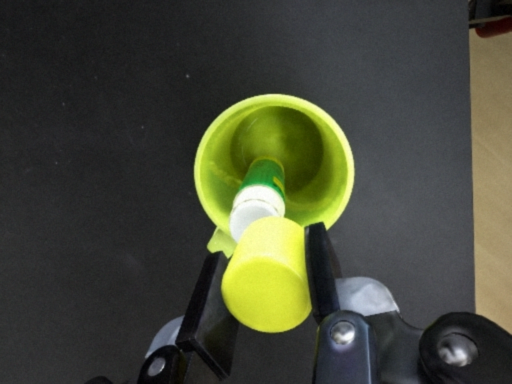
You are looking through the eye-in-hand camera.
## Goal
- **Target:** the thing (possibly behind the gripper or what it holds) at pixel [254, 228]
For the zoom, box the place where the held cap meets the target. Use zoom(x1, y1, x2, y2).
zoom(190, 170, 380, 360)
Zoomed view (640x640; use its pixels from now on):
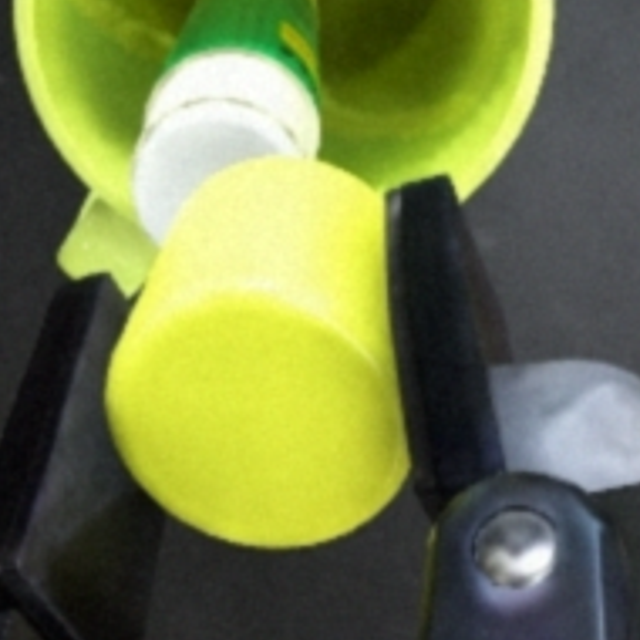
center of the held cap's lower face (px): (288, 270)
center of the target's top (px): (216, 197)
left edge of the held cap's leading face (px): (167, 247)
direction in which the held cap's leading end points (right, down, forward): [0.17, -0.31, 0.93]
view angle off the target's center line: 26°
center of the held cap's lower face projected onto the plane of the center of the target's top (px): (291, 201)
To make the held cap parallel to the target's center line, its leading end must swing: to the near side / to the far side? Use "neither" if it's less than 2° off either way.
neither
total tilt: 5°
